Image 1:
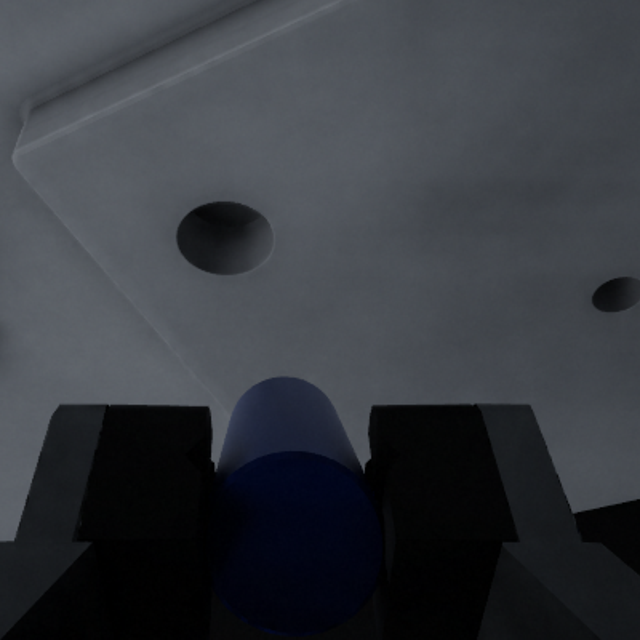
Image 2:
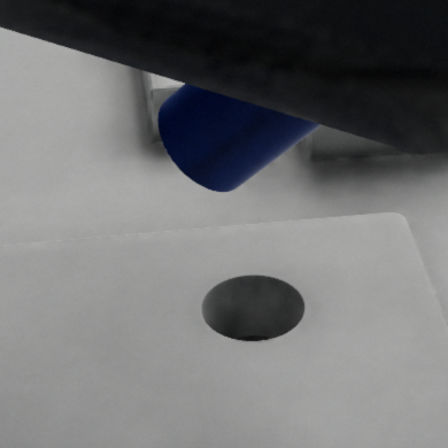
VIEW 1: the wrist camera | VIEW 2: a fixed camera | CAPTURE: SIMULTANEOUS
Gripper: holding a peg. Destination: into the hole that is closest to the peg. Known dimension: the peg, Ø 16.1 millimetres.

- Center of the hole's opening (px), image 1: (225, 240)
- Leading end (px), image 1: (284, 431)
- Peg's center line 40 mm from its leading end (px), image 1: (291, 514)
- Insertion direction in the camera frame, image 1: [0.02, -0.71, 0.71]
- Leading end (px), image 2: (201, 144)
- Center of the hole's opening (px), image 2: (253, 306)
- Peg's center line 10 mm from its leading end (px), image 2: (246, 109)
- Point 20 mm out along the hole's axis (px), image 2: (252, 208)
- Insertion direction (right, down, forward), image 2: [-0.07, 0.81, 0.59]
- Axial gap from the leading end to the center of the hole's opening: 37.0 mm
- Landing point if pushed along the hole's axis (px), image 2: (207, 338)
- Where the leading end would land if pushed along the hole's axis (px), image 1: (281, 259)

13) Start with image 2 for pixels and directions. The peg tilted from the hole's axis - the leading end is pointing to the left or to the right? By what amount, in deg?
Left, 40 degrees

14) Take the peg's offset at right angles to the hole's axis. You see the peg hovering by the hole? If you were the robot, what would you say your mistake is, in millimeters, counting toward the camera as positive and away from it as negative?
+7.7 mm

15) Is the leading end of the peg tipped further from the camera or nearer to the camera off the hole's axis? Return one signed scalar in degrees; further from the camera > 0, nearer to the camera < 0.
17
